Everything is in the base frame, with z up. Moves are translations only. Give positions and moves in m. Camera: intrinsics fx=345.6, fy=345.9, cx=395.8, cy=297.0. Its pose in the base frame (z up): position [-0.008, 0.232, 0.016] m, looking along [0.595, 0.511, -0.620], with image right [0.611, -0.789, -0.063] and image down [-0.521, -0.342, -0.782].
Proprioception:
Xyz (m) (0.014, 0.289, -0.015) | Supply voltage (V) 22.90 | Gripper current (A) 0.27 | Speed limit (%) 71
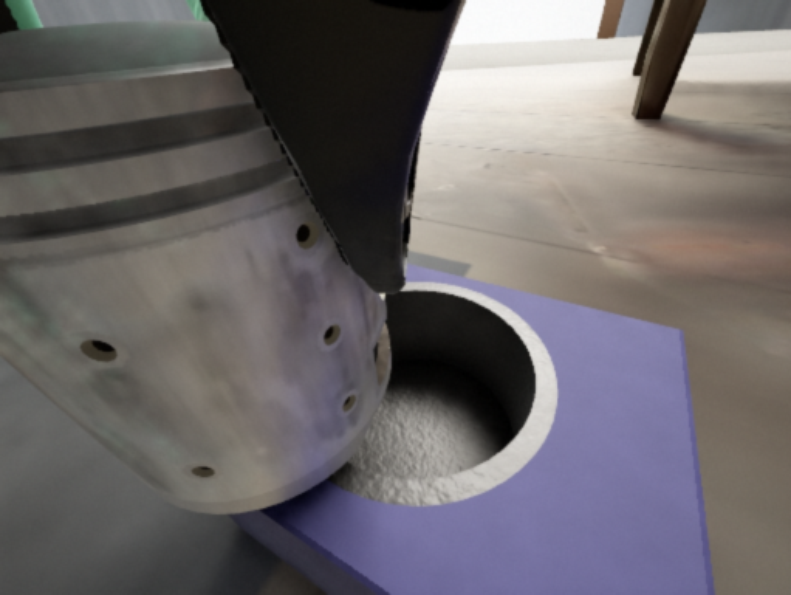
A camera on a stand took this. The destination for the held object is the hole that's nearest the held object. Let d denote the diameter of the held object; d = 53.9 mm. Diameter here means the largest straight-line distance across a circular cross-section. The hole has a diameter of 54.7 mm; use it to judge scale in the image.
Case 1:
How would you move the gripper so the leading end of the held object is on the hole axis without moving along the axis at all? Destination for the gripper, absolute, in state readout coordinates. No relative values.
(0.038, 0.268, -0.015)
